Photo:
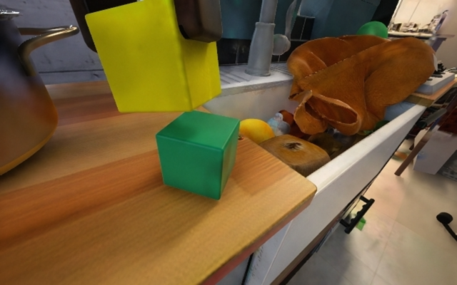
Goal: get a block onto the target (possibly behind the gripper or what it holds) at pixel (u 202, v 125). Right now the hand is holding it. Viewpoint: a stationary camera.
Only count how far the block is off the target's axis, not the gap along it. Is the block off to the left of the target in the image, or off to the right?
It's off to the left.
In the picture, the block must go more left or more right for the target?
More right
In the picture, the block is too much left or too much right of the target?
Too much left
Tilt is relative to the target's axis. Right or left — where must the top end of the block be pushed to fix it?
It must be pushed to the right.
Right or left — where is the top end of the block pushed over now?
It is pushed over to the left.
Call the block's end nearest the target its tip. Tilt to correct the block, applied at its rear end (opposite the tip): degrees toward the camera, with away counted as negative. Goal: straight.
10.4°
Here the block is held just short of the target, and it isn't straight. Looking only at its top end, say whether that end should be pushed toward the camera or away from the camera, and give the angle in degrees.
Toward the camera, 10.4°
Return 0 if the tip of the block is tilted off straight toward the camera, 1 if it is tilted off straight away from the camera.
0
